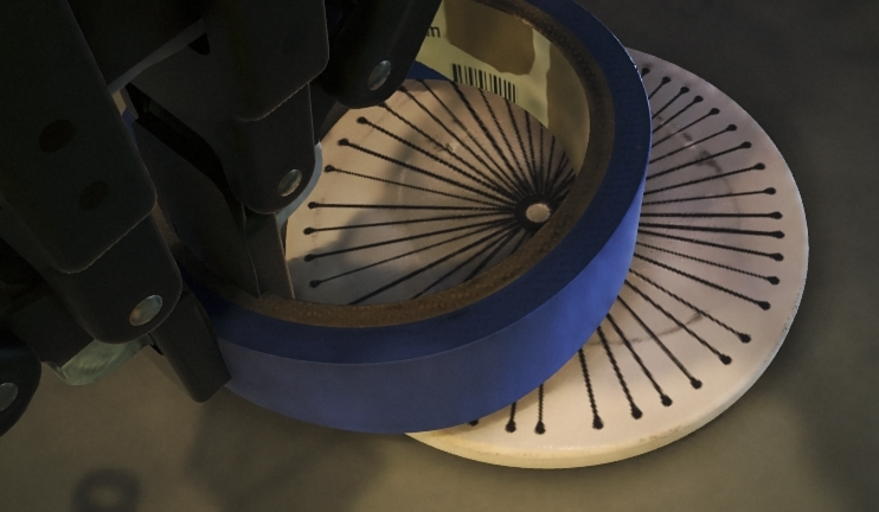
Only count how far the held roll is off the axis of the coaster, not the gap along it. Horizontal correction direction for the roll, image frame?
right

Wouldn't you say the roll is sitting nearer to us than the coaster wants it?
Yes

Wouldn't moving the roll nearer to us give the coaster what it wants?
No
